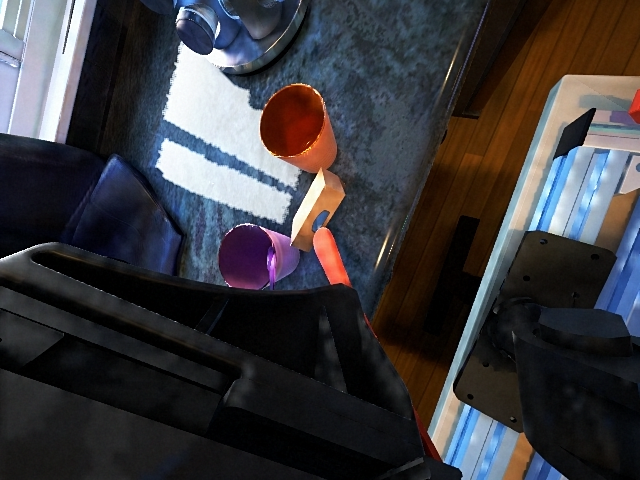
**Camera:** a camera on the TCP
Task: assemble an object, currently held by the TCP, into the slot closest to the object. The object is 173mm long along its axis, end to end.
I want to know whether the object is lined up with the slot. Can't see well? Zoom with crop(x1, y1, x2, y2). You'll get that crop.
crop(280, 190, 380, 290)
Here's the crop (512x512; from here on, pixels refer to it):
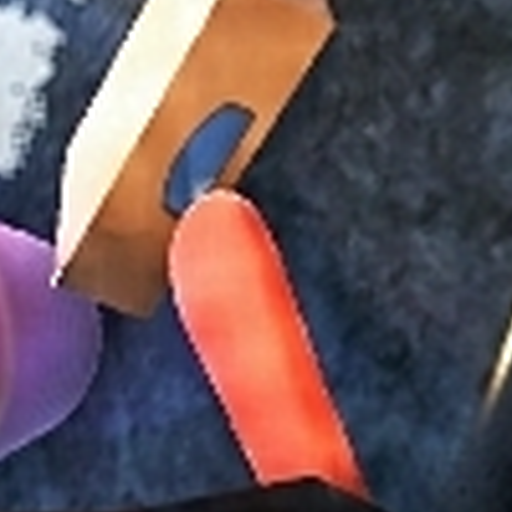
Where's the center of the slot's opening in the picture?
(201, 161)
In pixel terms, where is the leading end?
(197, 220)
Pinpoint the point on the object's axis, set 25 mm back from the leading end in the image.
(235, 305)
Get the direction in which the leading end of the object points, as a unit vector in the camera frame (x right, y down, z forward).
[-0.24, -0.56, 0.79]
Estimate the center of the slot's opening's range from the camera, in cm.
21.0 cm
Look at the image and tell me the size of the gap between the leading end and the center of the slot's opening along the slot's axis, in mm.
20.1 mm
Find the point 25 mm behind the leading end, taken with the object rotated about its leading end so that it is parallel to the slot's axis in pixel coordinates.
(205, 304)
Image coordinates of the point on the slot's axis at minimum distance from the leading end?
(207, 216)
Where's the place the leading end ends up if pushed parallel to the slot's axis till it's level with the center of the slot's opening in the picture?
(192, 165)
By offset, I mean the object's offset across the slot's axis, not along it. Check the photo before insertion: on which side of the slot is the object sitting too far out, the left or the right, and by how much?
The left, 1.8 mm
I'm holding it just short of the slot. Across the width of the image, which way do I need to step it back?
To the right.
